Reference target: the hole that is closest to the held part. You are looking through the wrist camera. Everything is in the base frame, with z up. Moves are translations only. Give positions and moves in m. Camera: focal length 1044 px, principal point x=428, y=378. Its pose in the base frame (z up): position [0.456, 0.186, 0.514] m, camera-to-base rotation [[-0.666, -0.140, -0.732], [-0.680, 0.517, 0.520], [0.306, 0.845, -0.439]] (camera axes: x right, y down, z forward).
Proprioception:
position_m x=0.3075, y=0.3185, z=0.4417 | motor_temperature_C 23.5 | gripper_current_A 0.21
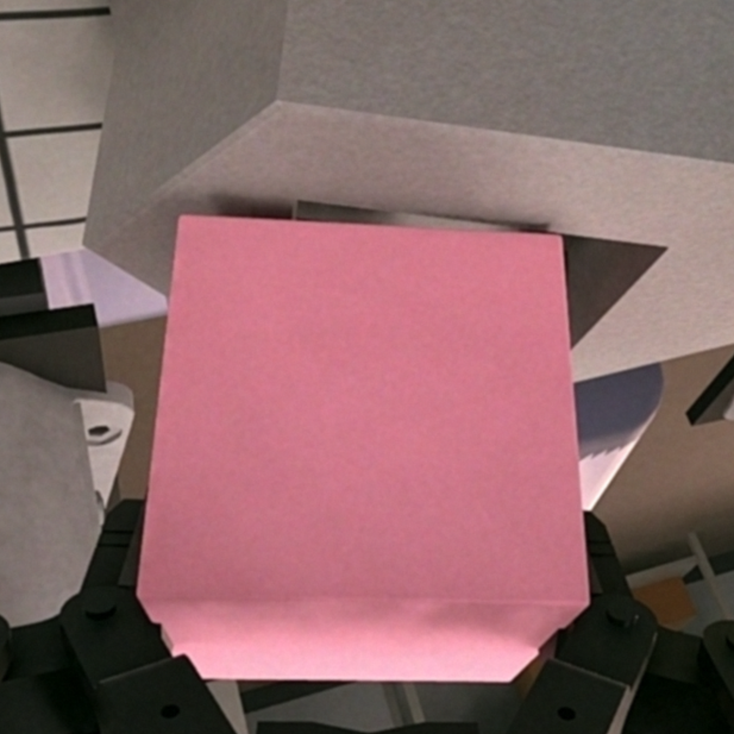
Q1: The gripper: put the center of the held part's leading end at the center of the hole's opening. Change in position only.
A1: x=-0.0194, y=-0.0107, z=-0.0040
